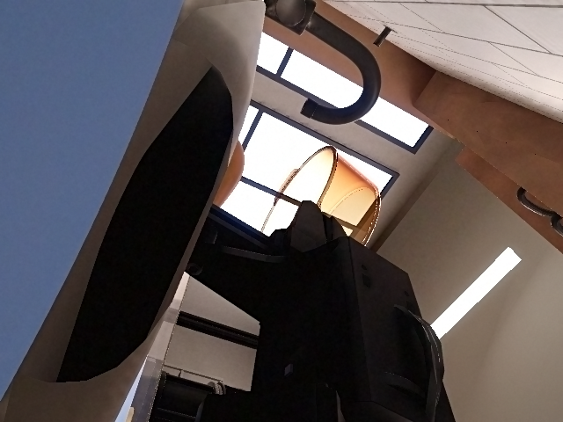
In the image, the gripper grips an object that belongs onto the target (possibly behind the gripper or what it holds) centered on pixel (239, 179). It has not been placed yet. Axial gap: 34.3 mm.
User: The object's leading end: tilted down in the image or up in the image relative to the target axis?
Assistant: up

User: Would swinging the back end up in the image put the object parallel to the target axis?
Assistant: yes

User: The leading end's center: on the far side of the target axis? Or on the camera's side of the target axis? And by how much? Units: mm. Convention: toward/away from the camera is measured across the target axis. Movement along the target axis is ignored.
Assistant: Unclear from this view: probably between 19.0 mm to the camera's side and 3.0 mm to the far side. I'd look again from closer, or from another side.

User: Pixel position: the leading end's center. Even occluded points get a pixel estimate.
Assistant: [291, 203]

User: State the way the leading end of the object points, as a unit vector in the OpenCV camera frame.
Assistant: [-0.82, -0.51, -0.25]

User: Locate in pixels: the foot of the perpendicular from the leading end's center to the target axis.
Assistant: [288, 200]

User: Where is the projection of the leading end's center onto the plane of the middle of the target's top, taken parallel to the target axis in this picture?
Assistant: [240, 181]
